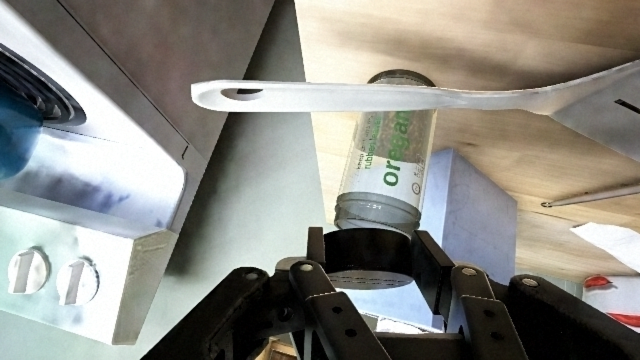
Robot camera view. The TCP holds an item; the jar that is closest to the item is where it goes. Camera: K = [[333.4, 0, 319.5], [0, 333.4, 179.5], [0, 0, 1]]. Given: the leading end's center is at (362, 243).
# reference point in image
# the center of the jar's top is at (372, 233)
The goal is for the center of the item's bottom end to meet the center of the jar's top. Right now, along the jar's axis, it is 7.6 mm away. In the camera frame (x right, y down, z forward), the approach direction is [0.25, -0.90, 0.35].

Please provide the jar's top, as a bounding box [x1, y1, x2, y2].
[333, 218, 414, 245]
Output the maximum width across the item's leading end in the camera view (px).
95 px
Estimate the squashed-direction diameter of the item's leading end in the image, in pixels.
28 px
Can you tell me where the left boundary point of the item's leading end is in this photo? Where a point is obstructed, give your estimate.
(315, 243)
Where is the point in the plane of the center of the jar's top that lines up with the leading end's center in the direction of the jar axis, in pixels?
(365, 229)
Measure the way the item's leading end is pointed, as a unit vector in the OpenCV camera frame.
[0.02, -0.88, 0.47]
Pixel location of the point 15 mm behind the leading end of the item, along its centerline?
(363, 272)
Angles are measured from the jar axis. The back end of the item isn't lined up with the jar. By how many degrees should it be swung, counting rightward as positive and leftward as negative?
-13.5°
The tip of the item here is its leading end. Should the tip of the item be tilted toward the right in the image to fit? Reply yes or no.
yes
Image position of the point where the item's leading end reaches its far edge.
(361, 255)
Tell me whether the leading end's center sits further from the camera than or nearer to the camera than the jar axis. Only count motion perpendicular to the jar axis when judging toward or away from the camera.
nearer
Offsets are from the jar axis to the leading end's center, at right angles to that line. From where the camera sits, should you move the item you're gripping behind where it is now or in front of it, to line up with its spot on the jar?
Behind
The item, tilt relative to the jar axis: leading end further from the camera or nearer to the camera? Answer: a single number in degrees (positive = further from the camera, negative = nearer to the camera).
5.4
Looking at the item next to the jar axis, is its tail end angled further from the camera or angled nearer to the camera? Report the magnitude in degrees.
nearer, 5.4°
